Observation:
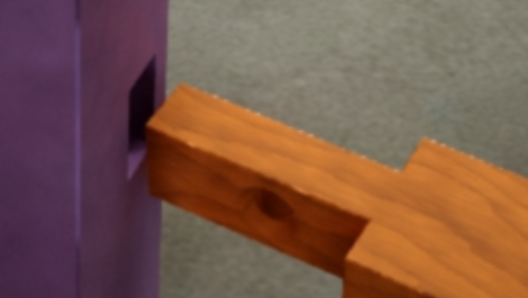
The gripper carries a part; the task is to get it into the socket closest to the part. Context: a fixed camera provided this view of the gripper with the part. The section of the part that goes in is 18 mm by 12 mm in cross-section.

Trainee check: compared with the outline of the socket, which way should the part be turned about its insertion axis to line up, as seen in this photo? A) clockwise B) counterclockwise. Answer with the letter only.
A
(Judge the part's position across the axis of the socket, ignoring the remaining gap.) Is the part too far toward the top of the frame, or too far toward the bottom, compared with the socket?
Too far toward the bottom
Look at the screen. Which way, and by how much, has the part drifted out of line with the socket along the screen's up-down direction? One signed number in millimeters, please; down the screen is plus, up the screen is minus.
+2.7 mm
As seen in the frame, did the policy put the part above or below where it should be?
Below
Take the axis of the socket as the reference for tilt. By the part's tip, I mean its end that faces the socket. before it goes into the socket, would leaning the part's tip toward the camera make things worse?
no
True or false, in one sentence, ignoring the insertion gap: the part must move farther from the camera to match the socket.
False, it must not move farther from the camera.
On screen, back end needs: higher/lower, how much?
Higher, 10°
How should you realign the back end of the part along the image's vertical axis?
Tilt it up
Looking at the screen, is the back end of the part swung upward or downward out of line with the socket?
downward
